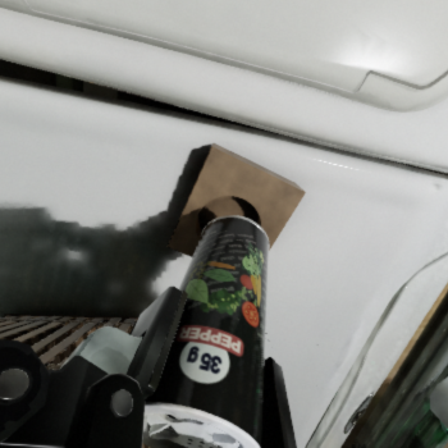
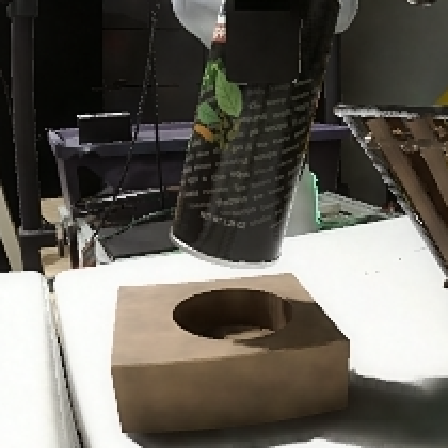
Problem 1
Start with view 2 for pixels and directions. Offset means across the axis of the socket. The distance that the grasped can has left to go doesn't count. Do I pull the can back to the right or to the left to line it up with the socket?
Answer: right

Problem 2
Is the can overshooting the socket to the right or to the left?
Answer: left

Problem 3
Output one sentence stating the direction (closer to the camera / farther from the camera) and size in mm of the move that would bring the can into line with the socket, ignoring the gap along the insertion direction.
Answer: Move it 2.7 mm closer to the camera.

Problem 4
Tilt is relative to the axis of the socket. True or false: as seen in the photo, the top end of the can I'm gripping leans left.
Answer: False

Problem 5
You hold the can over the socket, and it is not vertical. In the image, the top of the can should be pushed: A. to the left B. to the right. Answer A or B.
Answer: A

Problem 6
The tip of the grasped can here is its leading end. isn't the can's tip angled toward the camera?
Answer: no

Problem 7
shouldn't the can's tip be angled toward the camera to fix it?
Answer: yes

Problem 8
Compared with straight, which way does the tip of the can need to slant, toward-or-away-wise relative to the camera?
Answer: Toward the camera
